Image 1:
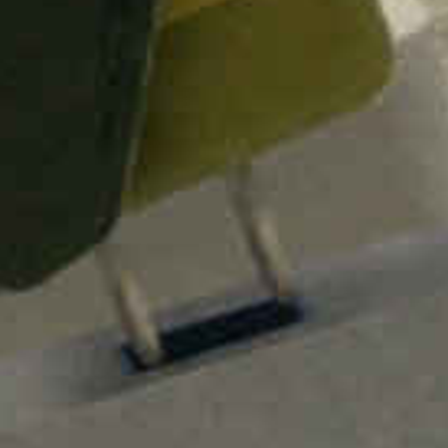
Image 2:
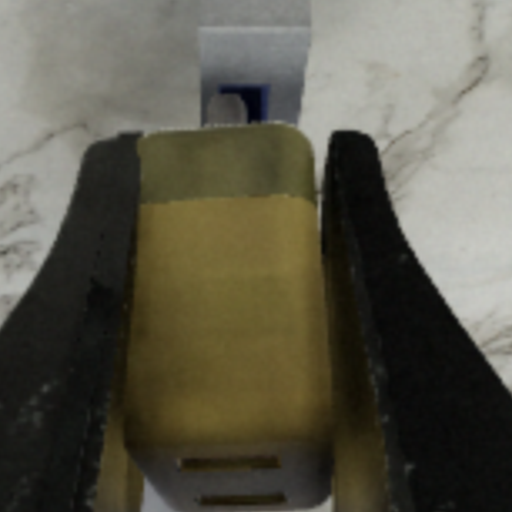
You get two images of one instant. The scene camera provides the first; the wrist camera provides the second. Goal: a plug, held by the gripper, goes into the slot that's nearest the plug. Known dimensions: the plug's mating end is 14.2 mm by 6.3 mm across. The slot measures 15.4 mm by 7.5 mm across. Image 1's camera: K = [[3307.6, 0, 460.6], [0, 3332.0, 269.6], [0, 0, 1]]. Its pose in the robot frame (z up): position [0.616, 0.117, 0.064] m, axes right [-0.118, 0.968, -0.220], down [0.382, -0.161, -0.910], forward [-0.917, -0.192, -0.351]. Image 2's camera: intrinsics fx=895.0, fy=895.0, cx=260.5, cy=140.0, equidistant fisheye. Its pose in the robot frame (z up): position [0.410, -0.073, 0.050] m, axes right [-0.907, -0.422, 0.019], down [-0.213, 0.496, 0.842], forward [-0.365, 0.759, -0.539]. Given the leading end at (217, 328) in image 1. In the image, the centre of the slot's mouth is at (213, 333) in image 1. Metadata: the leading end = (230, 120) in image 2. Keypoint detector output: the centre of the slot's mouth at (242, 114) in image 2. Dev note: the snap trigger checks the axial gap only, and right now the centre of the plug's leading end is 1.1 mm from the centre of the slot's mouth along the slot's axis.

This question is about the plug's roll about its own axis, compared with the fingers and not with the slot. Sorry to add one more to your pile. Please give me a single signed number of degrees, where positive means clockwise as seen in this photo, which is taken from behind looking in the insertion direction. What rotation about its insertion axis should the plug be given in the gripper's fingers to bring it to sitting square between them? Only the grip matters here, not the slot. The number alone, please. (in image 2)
6

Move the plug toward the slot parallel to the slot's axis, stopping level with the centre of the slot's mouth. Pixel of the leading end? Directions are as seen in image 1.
(220, 340)

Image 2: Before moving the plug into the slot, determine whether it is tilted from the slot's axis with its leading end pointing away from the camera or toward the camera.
Away

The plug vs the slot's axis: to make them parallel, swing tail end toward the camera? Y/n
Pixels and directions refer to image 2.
No

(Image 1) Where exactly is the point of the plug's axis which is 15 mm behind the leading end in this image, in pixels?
(157, 170)

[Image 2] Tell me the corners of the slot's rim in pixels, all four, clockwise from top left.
(220, 87), (267, 88), (263, 139), (220, 139)

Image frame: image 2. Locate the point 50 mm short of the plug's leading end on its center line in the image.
(234, 401)

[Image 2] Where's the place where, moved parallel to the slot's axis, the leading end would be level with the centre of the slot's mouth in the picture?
(230, 115)

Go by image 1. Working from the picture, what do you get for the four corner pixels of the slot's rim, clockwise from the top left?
(121, 346), (289, 293), (308, 319), (135, 374)

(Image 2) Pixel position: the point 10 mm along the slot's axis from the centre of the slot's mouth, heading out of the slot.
(243, 165)

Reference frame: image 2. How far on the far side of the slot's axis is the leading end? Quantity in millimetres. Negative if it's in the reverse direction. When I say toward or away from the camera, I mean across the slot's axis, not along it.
0.1

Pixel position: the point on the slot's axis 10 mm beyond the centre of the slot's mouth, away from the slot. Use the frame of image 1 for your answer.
(184, 226)

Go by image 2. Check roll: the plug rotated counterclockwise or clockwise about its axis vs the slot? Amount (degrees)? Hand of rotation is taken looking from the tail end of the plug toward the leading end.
Counterclockwise, 7°

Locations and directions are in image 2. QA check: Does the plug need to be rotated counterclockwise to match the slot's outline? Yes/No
No
